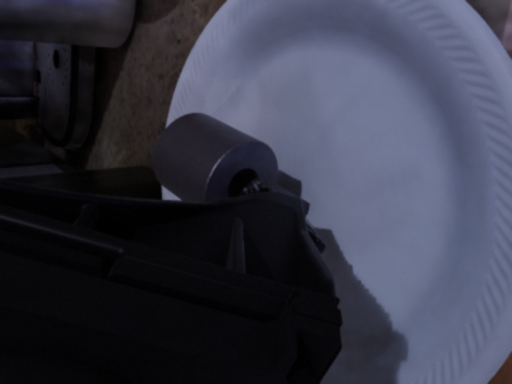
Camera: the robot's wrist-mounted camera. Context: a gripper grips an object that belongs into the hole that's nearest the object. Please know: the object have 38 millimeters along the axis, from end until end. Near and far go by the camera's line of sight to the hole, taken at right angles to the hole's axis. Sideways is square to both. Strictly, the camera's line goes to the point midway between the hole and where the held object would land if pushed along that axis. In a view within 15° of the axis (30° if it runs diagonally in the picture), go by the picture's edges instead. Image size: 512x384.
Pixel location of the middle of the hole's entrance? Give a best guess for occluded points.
[243, 186]

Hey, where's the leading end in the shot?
[252, 192]

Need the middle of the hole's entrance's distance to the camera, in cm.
18.8 cm

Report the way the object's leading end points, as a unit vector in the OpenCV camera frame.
[-0.55, -0.60, 0.58]

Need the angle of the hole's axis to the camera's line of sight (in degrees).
48

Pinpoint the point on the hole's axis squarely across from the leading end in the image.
[253, 192]

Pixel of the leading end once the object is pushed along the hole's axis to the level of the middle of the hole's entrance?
[243, 186]

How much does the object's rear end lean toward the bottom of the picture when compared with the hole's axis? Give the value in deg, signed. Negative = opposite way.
+13

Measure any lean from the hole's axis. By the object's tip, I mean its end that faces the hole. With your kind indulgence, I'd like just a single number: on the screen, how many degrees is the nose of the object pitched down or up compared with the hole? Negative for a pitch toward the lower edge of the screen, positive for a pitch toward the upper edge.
+13°

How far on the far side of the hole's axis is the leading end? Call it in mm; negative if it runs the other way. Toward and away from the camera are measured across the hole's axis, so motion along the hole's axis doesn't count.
0

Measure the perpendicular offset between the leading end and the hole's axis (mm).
0
